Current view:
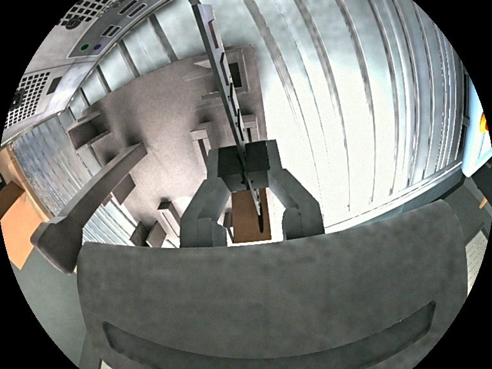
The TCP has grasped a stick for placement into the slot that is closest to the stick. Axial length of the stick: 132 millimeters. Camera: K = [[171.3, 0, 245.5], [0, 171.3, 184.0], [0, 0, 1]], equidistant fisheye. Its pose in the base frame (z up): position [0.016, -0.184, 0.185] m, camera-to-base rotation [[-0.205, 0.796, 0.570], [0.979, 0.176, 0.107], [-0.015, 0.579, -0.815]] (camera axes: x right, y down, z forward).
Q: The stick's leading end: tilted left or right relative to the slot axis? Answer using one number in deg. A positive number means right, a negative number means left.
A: 0.1
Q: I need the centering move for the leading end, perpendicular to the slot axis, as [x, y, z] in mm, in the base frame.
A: [5.7, 2.0, 10.7]
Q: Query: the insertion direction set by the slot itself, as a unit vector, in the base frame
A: [0.81, 0.32, -0.49]
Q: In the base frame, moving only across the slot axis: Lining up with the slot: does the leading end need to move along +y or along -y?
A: +y
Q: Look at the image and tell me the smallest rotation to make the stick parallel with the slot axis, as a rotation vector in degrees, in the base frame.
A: [-2, 4, -1]
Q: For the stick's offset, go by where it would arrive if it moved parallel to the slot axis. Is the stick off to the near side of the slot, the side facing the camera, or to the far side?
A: far
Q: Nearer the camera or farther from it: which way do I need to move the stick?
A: Nearer the camera.
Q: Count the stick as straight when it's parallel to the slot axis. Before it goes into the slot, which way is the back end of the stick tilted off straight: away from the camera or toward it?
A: The back end is tilted 4.8° away from the camera.
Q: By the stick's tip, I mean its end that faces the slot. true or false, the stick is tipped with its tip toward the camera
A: true
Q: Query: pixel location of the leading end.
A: [257, 198]
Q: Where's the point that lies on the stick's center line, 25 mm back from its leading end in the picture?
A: [253, 183]
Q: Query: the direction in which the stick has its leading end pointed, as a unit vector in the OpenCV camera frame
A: [0.18, 0.49, 0.85]
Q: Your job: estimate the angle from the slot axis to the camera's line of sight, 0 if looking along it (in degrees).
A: 15.6°
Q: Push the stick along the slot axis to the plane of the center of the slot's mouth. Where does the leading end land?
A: [258, 200]
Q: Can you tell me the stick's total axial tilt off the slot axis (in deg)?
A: 4.8°
